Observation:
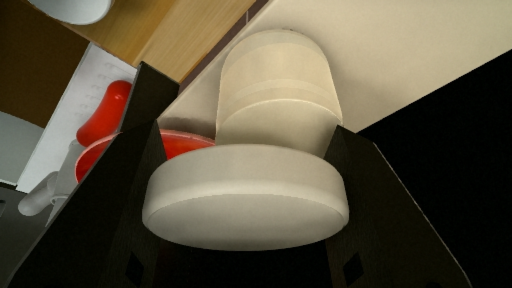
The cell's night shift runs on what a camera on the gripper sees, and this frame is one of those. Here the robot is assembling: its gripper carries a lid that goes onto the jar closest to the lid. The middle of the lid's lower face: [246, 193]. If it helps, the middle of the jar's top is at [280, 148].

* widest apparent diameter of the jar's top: 131 px
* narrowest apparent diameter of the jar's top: 81 px
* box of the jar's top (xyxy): [216, 100, 346, 181]
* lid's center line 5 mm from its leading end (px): [246, 213]
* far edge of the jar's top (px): [278, 181]
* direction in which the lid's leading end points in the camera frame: [-0.02, -0.84, 0.54]
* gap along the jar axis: 19.0 mm
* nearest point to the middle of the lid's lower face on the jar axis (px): [284, 206]
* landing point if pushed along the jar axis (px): [247, 133]
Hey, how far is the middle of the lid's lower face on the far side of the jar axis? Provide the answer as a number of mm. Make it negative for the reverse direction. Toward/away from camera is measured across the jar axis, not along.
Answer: -7.3
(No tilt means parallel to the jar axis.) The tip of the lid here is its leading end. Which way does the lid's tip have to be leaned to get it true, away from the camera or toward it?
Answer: Away
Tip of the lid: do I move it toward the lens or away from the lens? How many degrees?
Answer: Away from the lens, 6°
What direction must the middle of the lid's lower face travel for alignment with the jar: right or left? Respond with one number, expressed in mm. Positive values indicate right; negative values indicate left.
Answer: 9.3
